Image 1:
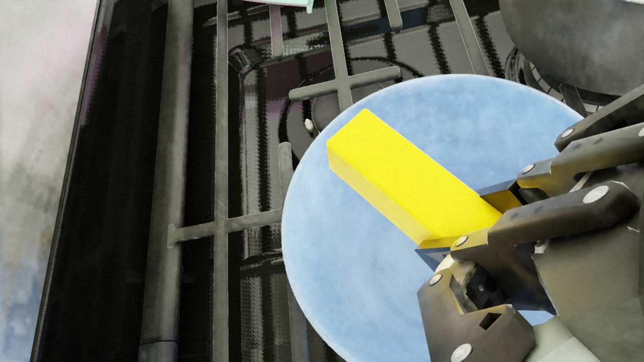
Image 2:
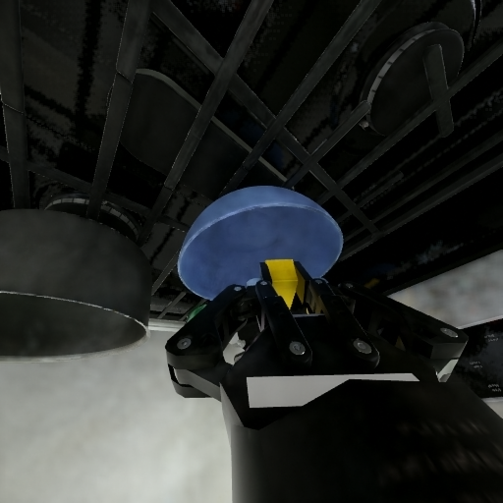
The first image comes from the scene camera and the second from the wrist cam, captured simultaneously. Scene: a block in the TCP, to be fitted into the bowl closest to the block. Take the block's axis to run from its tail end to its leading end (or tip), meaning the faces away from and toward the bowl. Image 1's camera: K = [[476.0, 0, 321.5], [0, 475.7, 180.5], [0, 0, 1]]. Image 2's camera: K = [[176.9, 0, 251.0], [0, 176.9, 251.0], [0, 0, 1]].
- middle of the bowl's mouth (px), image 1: (446, 212)
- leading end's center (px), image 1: (408, 202)
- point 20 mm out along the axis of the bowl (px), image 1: (446, 194)
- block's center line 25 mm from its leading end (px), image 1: (413, 178)
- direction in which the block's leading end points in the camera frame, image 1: [0.08, 0.44, 0.89]
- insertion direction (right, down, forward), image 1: [0.21, 0.46, 0.86]
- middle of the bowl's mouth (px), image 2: (262, 269)
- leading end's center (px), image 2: (274, 284)
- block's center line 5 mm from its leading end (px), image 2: (275, 288)
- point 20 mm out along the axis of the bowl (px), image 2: (266, 285)
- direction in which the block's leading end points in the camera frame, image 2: [-0.06, -0.69, 0.72]
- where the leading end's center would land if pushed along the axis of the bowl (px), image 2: (271, 274)
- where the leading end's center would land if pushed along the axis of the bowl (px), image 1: (409, 213)

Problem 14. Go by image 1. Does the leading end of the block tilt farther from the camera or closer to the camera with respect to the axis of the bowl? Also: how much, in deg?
farther, 1.4 degrees

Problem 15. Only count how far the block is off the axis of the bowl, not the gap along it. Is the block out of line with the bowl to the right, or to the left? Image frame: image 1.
left

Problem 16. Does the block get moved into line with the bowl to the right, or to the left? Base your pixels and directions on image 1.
right

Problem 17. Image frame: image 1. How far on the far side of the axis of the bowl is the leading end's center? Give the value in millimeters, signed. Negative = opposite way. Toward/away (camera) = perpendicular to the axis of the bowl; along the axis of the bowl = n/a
0.1
